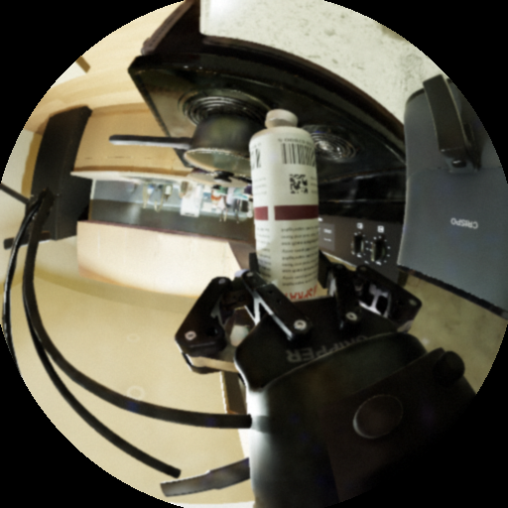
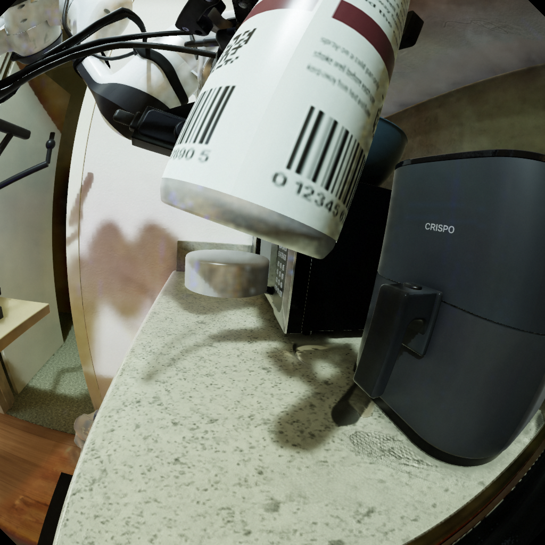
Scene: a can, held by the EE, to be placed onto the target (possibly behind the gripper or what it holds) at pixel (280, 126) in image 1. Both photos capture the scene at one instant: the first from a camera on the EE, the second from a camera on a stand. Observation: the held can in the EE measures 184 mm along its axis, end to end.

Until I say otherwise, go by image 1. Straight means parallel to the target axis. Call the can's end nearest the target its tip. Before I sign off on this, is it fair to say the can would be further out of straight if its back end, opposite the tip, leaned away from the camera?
Yes
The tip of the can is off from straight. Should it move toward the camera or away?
away
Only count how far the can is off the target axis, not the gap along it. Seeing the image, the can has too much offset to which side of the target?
The right
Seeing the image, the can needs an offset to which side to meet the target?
The left
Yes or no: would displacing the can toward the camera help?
Yes
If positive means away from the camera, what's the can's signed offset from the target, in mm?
+4.5 mm
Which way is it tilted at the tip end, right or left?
left
